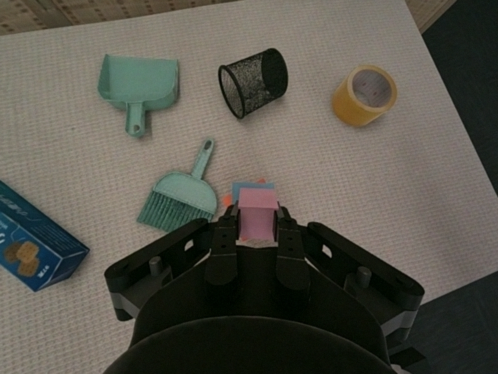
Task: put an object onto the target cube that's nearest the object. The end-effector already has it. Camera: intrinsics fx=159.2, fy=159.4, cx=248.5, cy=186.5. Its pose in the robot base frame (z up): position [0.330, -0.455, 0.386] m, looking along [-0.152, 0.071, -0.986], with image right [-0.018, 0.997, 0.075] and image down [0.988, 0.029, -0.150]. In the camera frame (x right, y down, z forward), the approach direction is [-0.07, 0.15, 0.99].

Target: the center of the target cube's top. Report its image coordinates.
(253, 203)
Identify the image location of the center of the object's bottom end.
(257, 202)
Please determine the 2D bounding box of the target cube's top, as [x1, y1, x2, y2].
[230, 181, 274, 226]
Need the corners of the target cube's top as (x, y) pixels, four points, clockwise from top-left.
(232, 181), (274, 183), (274, 226), (230, 226)
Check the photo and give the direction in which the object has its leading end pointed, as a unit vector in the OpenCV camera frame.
[0.06, -0.44, 0.90]
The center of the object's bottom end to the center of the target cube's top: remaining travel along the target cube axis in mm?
Hard to tell from nearly end-on: about 8 to 27 mm. A look from the side would settle it.
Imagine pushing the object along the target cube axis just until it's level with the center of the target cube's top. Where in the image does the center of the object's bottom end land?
(255, 203)
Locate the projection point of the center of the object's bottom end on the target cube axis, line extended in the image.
(254, 203)
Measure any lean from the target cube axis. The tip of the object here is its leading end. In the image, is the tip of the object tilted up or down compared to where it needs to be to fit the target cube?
up
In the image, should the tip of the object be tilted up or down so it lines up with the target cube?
down
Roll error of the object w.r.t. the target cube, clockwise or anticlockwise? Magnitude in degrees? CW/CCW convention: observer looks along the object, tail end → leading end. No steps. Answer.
1° anticlockwise
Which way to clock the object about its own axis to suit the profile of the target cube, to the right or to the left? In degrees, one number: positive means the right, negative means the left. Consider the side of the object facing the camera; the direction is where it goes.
1
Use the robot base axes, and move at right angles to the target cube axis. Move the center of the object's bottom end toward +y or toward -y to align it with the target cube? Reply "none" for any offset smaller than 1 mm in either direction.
-y
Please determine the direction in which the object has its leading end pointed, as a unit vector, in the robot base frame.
[-0.57, 0.11, -0.81]
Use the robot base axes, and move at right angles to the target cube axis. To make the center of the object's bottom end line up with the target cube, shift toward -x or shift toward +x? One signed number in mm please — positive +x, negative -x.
0.6
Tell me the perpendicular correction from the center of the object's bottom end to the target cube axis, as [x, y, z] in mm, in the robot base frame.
[0.6, -2.6, 0.0]
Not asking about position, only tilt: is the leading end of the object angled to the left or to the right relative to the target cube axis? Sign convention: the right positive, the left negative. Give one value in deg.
7
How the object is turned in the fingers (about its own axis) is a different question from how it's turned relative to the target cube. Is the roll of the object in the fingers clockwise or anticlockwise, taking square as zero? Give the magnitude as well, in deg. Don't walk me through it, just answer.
0°
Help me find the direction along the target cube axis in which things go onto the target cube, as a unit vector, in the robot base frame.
[0.00, 0.00, -1.00]
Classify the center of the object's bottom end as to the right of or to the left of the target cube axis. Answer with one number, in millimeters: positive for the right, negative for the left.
2.6
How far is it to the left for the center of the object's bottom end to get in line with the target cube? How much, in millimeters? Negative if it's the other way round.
2.6
